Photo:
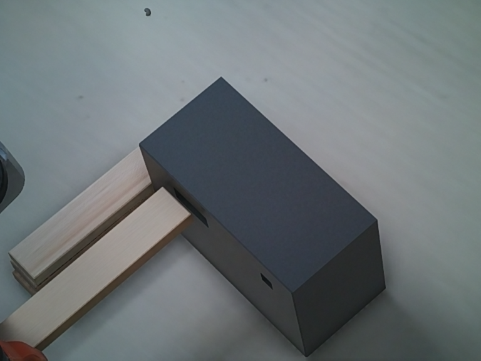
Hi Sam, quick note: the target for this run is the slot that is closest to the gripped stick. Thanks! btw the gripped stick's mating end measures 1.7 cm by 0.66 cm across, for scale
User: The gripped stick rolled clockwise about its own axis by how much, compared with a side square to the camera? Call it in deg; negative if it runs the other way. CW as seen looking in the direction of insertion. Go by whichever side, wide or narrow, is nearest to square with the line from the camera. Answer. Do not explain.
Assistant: -28
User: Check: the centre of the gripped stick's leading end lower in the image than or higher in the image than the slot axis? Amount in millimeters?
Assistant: Higher, 4.2 mm
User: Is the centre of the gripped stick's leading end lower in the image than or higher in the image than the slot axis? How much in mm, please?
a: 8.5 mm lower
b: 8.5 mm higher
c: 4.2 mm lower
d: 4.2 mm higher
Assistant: d
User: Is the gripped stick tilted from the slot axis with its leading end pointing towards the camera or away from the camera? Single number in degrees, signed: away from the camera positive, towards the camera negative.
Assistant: -1
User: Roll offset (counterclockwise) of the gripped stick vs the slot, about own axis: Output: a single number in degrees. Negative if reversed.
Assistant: 1
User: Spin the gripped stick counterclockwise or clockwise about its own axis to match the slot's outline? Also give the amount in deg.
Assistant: Clockwise, 1°
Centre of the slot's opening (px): [191, 207]
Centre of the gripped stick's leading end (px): [178, 203]
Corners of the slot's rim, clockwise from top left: [173, 186], [206, 218], [209, 229], [176, 197]
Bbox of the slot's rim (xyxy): [173, 186, 209, 229]
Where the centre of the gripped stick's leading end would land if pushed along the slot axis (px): [183, 199]
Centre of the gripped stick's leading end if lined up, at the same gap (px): [185, 212]
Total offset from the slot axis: 4.2 mm
